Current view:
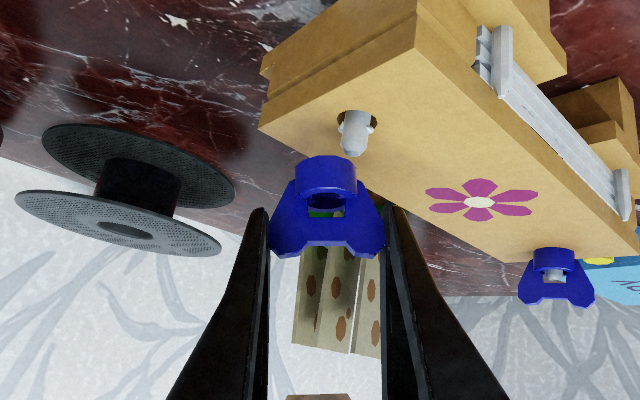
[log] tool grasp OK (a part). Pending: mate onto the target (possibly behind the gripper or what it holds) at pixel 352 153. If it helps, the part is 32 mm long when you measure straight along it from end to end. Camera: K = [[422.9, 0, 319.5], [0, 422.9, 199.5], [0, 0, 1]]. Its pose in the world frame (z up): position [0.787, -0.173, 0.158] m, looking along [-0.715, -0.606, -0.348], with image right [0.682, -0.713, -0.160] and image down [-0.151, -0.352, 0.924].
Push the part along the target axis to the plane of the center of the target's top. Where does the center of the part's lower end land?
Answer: x=327, y=154
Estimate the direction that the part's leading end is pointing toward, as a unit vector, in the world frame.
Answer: [-0.15, 0.09, -0.98]
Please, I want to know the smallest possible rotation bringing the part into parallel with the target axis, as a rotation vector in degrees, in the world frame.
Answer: [-5, -9, 0]
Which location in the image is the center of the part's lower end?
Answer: x=325, y=169
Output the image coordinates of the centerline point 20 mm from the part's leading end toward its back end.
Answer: x=326, y=222
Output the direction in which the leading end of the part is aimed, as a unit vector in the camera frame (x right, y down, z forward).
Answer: [-0.01, -0.92, 0.40]
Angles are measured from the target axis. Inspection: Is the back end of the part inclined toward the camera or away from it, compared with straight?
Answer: The back end is inclined 3.2° toward the camera.
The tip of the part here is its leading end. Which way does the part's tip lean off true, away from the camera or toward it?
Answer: Away
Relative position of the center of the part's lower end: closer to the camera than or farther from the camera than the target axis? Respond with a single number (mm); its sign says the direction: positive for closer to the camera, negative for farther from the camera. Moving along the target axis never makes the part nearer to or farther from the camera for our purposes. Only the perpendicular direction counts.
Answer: -3.7
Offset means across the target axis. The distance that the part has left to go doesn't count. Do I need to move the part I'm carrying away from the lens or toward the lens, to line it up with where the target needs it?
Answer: I need to move it toward the lens.
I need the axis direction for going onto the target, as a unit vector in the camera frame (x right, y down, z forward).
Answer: [0.16, -0.92, 0.35]
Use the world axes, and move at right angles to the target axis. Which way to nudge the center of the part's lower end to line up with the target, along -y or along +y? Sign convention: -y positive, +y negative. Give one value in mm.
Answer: 3.8
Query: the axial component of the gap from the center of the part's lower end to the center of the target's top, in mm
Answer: 5.6
